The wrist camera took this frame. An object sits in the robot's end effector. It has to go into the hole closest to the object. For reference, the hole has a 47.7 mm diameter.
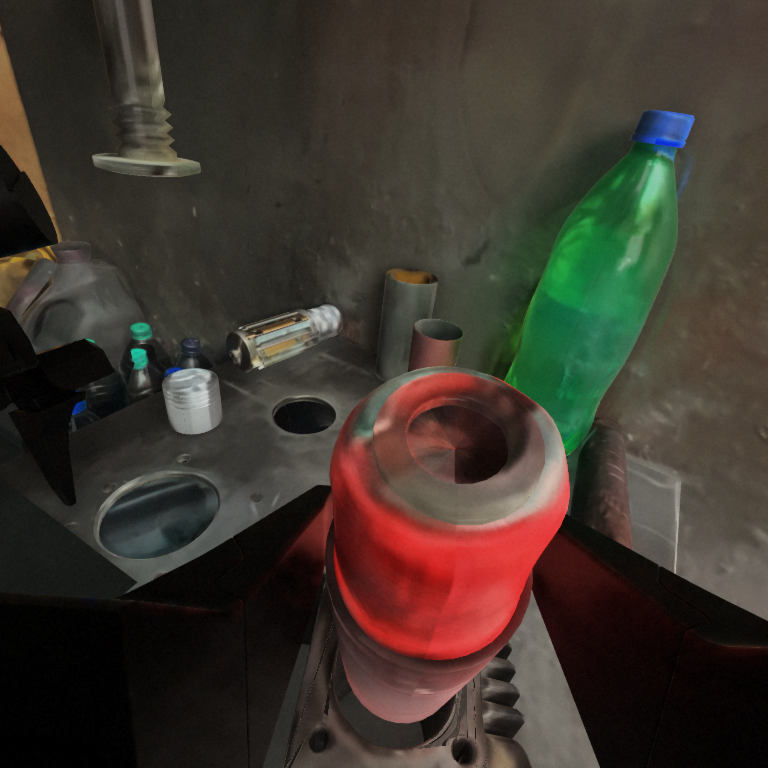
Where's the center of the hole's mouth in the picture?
(394, 671)
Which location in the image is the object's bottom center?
(401, 648)
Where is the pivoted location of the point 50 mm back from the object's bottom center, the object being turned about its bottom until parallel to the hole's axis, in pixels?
(422, 572)
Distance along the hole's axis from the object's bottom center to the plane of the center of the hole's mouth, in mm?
9 mm
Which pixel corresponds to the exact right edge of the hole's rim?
(454, 697)
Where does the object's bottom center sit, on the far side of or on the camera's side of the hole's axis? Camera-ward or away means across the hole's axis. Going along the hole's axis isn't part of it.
far side
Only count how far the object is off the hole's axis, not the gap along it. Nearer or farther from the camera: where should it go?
nearer
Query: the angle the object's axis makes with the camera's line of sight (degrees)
12 degrees
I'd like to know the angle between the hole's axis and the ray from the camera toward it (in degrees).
24 degrees
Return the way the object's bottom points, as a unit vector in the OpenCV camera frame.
[-0.03, 0.69, 0.72]
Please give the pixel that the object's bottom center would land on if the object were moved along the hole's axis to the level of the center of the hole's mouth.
(398, 659)
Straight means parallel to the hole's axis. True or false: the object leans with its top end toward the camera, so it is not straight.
True
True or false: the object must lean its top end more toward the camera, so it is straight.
False
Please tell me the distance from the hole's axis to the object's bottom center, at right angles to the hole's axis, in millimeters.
5 mm
